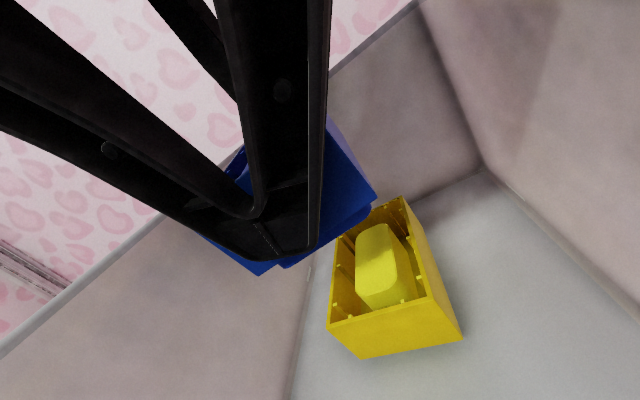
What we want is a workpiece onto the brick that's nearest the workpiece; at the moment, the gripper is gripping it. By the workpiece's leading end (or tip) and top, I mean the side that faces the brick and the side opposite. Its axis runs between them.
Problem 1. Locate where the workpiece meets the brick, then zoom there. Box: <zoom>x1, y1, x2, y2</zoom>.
<zoom>190, 70, 520, 400</zoom>
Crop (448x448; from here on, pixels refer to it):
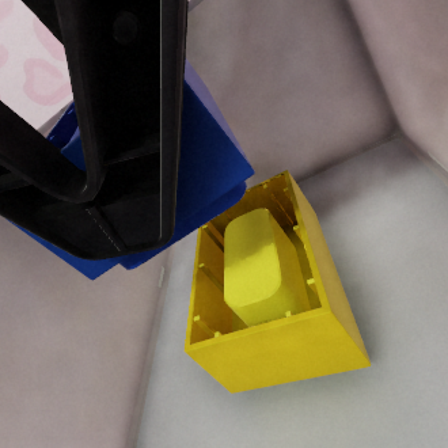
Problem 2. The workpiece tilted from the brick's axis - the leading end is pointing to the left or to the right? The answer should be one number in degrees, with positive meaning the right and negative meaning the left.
3
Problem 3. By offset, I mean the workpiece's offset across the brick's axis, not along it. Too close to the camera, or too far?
Too close.
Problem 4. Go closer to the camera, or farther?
Farther.
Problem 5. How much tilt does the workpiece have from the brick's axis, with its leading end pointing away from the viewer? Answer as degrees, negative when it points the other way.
4
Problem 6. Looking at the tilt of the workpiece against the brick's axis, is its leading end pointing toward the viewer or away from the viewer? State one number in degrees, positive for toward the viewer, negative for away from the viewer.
-4
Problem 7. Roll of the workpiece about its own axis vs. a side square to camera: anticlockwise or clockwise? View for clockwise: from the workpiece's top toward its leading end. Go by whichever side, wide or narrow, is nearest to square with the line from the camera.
Clockwise
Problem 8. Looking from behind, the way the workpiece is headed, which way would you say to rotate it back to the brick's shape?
Clockwise.
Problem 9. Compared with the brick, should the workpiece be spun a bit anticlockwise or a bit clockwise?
clockwise
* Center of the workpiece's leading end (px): (175, 174)
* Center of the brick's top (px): (244, 245)
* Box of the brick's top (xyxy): [182, 168, 332, 353]
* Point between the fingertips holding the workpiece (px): (143, 152)
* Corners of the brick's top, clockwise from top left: (199, 211), (288, 168), (332, 312), (182, 353)
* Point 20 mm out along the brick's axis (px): (199, 190)
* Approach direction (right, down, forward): [0.59, 0.72, 0.36]
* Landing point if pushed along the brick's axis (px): (239, 252)
